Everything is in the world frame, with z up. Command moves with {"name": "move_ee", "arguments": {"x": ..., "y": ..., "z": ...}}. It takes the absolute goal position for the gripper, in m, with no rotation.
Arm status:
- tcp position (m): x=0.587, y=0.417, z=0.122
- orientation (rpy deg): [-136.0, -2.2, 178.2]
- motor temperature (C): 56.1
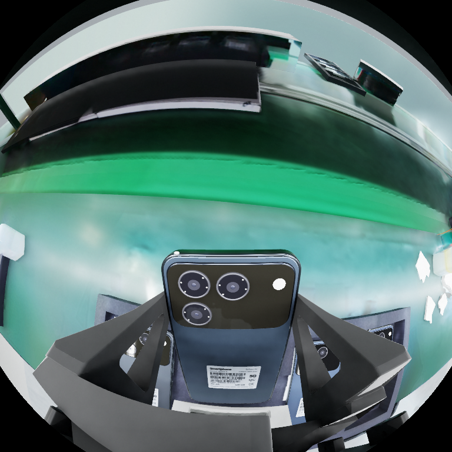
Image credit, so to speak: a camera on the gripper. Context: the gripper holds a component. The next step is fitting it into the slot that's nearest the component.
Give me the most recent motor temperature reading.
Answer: 56.1 C
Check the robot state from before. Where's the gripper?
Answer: x=0.587, y=0.417, z=0.122
